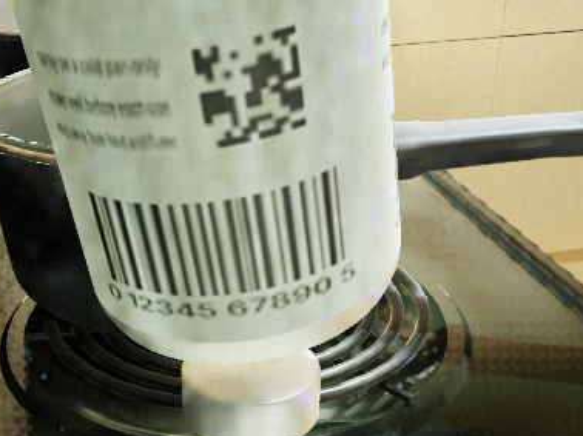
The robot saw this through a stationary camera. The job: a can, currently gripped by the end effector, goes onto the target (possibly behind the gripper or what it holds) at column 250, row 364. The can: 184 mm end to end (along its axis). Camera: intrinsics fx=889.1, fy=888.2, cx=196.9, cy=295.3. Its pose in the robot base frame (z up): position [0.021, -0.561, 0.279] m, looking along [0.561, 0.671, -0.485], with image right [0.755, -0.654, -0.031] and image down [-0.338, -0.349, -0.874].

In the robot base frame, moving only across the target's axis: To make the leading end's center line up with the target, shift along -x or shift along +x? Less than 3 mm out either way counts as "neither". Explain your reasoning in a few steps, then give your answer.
Move right ≈ 0.4 mm, along [0.72, -0.69, 0.00]
Move to the far side ≈ 0.4 mm, along [0.69, 0.72, 0.00]
x: 0.4 × 0.72 + 0.4 × 0.69 = 0.6 mm
So: neither

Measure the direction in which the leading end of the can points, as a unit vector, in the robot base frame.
[0.17, -0.02, -0.99]

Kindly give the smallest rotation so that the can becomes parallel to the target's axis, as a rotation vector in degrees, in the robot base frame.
[1, 10, 0]

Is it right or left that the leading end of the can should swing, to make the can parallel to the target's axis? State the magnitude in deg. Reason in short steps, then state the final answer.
Leading end at (248, 275)
30 mm back along its center line: (221, 118)
If it were straight, that would be at (247, 109)
The difference has a component of 26.0 px left
At about 6.33 px/mm, that's 26.0 / 6.33 = 4.1 mm
Its top leans asin(4.1 / 30) = 8° that way, so its leading end points right
So: left, 8 degrees

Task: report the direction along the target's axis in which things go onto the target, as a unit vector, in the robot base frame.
[0.00, 0.00, -1.00]

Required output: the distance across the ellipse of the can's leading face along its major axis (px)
288 px

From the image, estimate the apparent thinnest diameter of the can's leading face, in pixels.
160 px

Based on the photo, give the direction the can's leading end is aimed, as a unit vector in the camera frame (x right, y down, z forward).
[0.17, 0.81, 0.56]

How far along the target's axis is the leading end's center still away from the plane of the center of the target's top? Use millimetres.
19.0 mm

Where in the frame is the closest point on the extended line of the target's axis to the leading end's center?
(250, 274)
